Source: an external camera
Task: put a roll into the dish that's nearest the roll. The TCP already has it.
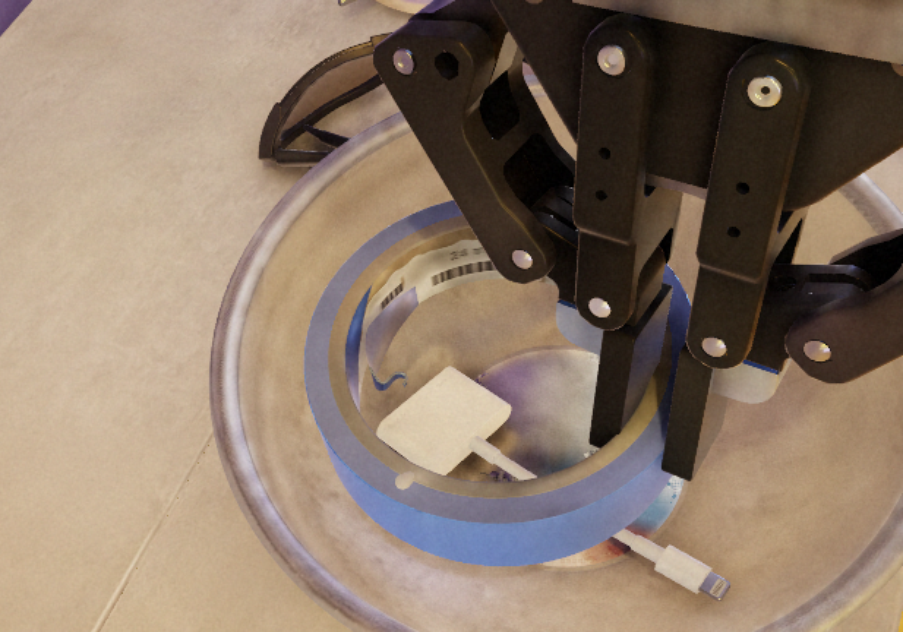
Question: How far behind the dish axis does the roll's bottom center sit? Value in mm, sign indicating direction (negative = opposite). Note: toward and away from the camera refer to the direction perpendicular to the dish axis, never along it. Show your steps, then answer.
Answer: Bottom at (500, 392), dish at (558, 324)
Gap along the axis ≈ 1.2 mm
Pushed straight in, it lands at (500, 395)
Its miss has a component of 67.3 px toward the viewer
Scale that way ≈ 3.16 px/mm
Offset = 67.3 / 3.16 = 21.3 mm
Answer: -21.3
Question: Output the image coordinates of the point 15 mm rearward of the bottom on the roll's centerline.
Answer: (497, 362)
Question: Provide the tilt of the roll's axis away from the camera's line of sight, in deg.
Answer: 31
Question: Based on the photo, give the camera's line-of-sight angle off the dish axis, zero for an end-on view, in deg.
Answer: 34
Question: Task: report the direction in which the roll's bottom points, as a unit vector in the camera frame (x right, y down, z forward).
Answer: [0.17, 0.57, 0.80]
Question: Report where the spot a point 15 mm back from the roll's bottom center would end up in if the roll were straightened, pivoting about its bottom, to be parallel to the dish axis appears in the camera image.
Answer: (497, 362)
